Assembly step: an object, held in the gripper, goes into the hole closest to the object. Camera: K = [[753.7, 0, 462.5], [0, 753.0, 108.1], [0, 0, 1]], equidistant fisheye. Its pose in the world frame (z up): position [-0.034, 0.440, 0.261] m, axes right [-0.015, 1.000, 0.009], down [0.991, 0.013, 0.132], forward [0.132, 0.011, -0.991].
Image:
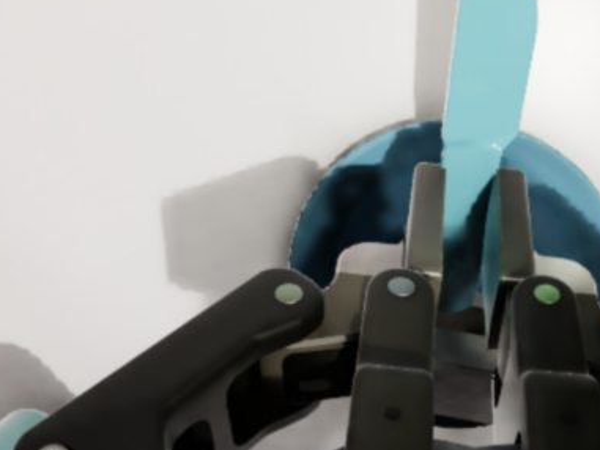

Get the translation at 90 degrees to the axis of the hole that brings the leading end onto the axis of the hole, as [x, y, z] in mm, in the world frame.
[0.3, 2.1, 0.1]

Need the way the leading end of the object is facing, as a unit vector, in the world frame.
[0.89, -0.09, -0.44]

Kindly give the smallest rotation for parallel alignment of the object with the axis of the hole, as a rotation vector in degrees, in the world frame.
[0, 6, 0]

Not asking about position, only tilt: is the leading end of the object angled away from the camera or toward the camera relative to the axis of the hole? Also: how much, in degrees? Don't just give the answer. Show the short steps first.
Leading end at [448, 309]
50 mm back along its center line: [470, 160]
If it were straight, that would be at [471, 175]
The difference has a component of 15.5 px away from the camera
At about 3.19 px/mm, that's 15.5 / 3.19 = 4.9 mm
Its rear end leans asin(4.9 / 50) = 6° that way, so its leading end points toward the camera
=> 6° toward

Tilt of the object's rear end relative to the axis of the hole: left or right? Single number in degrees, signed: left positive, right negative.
1

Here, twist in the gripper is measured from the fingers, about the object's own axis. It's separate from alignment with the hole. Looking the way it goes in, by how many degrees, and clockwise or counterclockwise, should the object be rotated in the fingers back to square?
It should be rotated 4° clockwise back to square.

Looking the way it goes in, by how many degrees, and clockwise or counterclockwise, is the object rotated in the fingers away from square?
It's rotated 4° counterclockwise away from square.

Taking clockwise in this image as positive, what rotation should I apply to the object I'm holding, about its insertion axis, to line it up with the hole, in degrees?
+11°

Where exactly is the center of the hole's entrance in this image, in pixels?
[455, 316]

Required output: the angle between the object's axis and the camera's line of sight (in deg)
41

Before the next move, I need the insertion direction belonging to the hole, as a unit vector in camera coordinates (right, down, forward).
[-0.11, 0.77, 0.63]

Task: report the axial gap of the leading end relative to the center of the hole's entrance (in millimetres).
2.9

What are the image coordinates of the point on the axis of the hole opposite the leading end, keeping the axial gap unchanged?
[456, 310]

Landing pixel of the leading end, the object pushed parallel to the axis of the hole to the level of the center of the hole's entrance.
[447, 315]
